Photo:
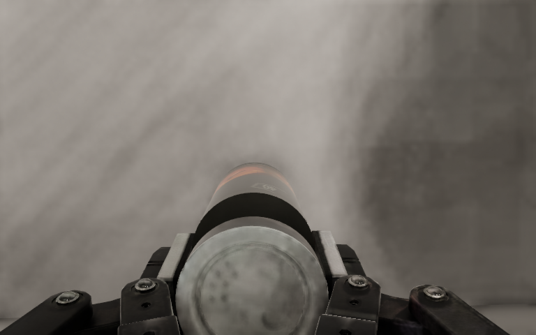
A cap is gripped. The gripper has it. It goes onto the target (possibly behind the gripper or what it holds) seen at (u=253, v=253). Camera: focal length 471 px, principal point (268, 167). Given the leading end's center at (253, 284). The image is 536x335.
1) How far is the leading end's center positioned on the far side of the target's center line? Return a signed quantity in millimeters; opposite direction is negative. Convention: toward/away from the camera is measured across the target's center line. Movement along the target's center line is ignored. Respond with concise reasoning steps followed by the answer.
Leading end at (253, 284), target at (253, 253)
Gap along the axis ≈ 18.5 mm
Pushed straight on, it lands at (253, 263)
Its miss has a component of 10.1 px to the far side
Scale that way ≈ 2.94 px/mm
Offset = 10.1 / 2.94 = 3.4 mm
Final answer: 3.4
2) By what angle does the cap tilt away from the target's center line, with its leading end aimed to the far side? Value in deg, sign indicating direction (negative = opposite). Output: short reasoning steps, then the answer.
If it were straight, the cap would be seen about 22° from end-on
It's seen about 21° from end-on
Its tail end leans 22 - 21 = 1° to the near side, so its leading end points to the far side
Final answer: 1
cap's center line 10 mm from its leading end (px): (252, 298)
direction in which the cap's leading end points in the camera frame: [-0.01, -0.12, 0.99]
